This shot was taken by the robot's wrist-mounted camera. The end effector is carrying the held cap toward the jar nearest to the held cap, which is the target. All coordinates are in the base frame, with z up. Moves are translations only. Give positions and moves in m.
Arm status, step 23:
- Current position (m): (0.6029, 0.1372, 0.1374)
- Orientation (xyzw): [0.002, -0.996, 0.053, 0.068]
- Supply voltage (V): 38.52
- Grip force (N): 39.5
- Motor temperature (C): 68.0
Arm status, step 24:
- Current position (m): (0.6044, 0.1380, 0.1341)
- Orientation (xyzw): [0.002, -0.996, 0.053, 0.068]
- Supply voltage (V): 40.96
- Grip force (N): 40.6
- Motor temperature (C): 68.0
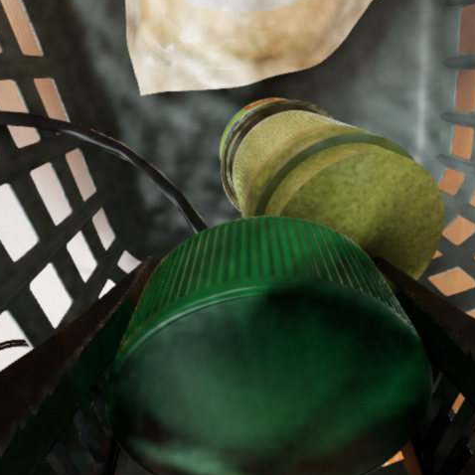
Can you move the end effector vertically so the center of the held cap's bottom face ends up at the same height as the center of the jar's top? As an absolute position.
(0.6044, 0.1380, 0.1257)
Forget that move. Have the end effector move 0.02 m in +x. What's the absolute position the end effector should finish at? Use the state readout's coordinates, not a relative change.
(0.6244, 0.1380, 0.1341)
